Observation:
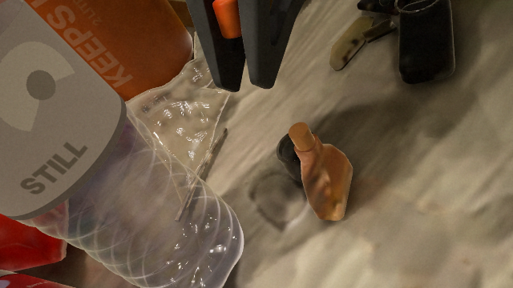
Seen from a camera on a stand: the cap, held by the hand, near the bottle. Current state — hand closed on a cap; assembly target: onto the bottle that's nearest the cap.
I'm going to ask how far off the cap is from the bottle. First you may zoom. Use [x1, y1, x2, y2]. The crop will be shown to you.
[130, 0, 380, 250]
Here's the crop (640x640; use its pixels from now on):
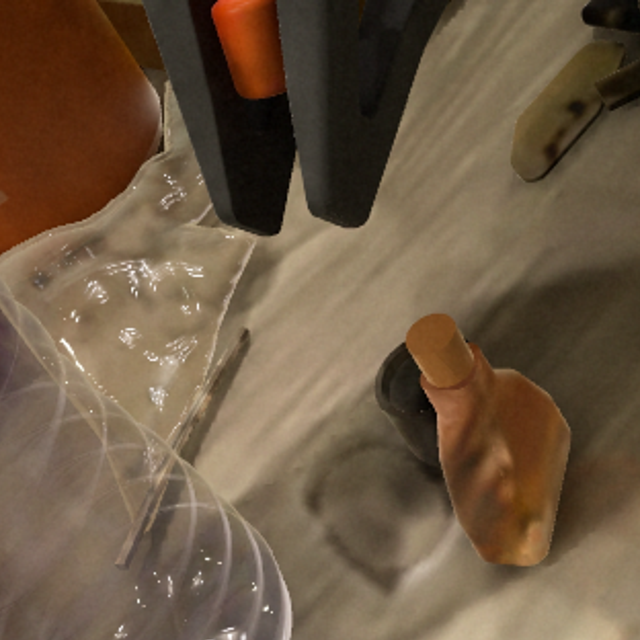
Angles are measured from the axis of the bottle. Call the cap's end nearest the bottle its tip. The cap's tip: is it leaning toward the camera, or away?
toward
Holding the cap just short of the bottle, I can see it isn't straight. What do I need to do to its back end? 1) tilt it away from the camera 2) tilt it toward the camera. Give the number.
2
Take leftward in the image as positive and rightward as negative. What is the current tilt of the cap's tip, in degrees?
13°
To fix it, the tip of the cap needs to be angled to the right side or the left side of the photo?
It needs to be angled to the right side.
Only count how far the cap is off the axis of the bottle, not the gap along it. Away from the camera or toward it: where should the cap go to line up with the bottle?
Toward it
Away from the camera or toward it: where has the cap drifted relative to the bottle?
Away from it
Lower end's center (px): (279, 83)
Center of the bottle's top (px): (430, 333)
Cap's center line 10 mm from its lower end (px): (257, 16)
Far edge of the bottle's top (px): (420, 318)
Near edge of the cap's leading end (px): (288, 93)
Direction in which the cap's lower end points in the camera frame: [0.29, 0.81, 0.51]
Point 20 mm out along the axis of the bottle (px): (383, 256)
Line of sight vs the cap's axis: 75 deg
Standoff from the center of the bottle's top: 50.3 mm
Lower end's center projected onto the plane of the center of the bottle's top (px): (413, 304)
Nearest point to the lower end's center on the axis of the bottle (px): (294, 109)
